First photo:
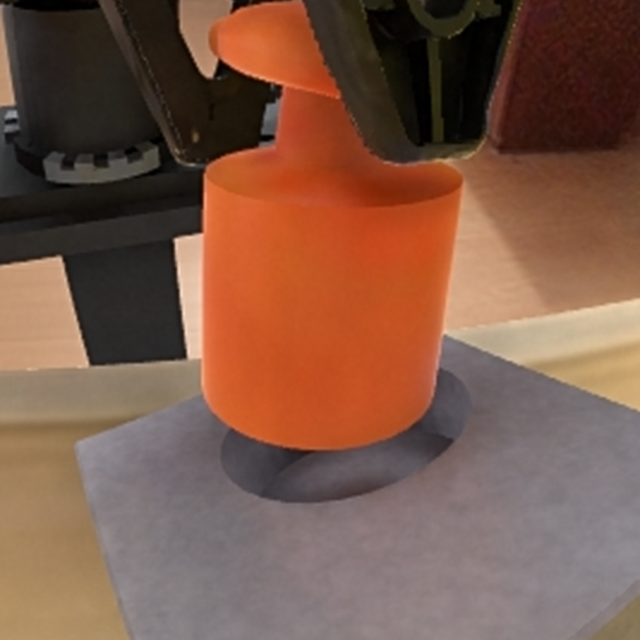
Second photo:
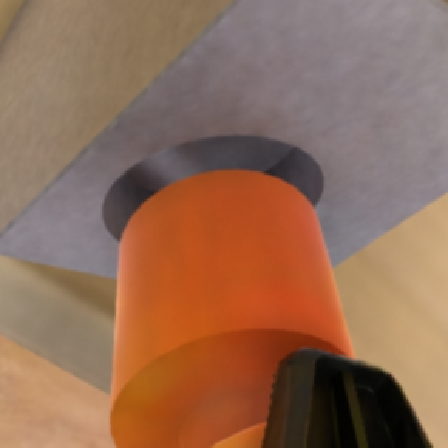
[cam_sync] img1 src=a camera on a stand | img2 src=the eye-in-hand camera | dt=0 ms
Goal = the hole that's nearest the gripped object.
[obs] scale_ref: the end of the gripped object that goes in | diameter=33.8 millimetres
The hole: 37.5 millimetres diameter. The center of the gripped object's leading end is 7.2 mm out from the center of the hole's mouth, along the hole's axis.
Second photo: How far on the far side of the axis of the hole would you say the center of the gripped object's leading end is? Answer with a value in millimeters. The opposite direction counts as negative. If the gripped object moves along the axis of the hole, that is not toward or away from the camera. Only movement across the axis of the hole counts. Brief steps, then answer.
The second photo: leading end at (221, 247), hole at (215, 203)
The first photo: leading end at (318, 379), hole at (343, 421)
Let g be the gap along the axis, d the offset away from the second photo's camera, and s the offset to the right in the second photo
s ≈ -0.4 mm
In the second photo it looks 7.2 mm out along the axis: 0.85 g + 0.52 d = 7.2
In the first photo it looks -1.8 mm across the axis (right is positive): -0.9 d - 0.43 s = -1.8
Solving: g = 7.1 mm, d = 2.2 mm
Answer: 2.2
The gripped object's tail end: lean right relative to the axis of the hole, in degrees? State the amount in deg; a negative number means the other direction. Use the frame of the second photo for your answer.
0
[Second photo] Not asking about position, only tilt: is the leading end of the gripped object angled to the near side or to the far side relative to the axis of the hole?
Far side
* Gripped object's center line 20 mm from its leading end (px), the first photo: (320, 248)
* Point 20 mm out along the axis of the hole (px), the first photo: (308, 297)
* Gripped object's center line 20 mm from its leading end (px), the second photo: (238, 349)
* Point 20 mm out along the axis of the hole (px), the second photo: (236, 315)
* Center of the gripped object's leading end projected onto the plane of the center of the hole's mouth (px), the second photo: (214, 210)
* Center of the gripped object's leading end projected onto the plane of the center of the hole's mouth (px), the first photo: (330, 420)
